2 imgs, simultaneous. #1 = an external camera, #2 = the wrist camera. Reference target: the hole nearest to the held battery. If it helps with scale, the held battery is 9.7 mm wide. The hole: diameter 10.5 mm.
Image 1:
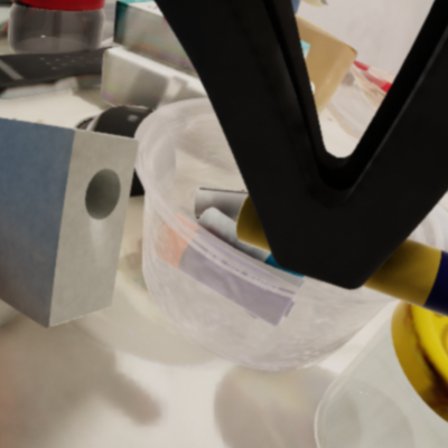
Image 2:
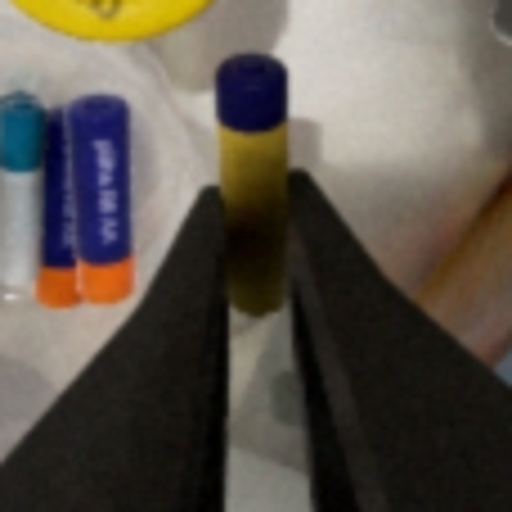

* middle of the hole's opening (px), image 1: (103, 194)
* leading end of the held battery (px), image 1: (245, 214)
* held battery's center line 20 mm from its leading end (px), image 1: (353, 251)
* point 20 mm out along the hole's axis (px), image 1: (188, 219)
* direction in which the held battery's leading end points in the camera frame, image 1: [-0.82, -0.29, 0.50]
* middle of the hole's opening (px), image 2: (295, 398)
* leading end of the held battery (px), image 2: (257, 294)
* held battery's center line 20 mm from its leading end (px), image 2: (254, 194)
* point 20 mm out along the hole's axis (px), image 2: (296, 325)
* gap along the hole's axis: 28.1 mm
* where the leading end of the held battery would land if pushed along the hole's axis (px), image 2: (260, 400)
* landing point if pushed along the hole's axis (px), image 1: (122, 182)
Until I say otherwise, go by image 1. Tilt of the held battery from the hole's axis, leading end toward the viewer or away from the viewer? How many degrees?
2.4° toward
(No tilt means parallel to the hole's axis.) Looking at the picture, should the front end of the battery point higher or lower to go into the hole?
lower
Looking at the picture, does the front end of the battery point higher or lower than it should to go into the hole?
higher
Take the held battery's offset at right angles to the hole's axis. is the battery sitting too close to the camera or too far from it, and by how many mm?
too far from the camera, 5.0 mm
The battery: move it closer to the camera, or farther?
Closer
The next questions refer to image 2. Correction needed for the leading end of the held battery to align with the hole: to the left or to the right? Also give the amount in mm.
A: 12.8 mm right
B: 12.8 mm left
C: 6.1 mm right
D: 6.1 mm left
C
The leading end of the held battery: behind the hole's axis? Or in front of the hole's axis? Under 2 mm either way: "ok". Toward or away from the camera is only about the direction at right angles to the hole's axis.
ok
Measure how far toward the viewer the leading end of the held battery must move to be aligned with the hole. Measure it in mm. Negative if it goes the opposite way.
-0.5
